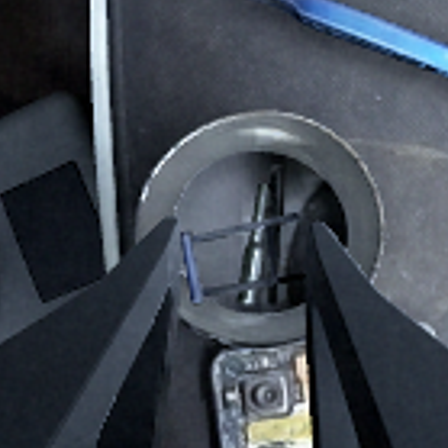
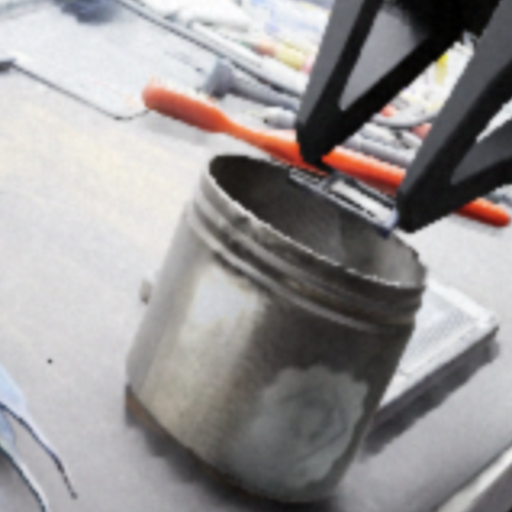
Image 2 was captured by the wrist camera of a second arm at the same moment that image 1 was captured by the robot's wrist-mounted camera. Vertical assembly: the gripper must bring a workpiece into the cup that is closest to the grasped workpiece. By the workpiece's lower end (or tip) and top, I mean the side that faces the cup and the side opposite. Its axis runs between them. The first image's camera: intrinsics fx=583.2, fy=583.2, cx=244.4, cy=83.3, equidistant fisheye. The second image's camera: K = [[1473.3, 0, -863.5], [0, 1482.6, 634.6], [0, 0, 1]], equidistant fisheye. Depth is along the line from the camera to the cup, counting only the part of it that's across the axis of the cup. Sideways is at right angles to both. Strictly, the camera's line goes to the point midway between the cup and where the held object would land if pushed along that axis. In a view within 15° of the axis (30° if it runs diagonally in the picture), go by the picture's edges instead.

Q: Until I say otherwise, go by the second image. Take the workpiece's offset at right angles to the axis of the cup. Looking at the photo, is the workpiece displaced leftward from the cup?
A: No
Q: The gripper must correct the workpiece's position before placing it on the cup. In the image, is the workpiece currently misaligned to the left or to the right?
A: To the right
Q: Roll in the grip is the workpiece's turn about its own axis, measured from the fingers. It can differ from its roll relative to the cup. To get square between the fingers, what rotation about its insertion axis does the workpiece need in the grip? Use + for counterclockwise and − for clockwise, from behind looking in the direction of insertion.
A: -13°
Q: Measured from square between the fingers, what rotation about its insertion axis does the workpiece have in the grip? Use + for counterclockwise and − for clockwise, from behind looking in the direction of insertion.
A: 13°
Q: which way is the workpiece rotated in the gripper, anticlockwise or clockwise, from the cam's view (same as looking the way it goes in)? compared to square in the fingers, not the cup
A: anticlockwise
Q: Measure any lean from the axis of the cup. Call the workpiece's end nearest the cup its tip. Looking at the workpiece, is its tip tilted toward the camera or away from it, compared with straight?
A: away
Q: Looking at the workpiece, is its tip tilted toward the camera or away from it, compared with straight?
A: away
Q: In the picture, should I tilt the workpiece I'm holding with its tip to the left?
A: Yes
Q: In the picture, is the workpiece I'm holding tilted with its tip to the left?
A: No
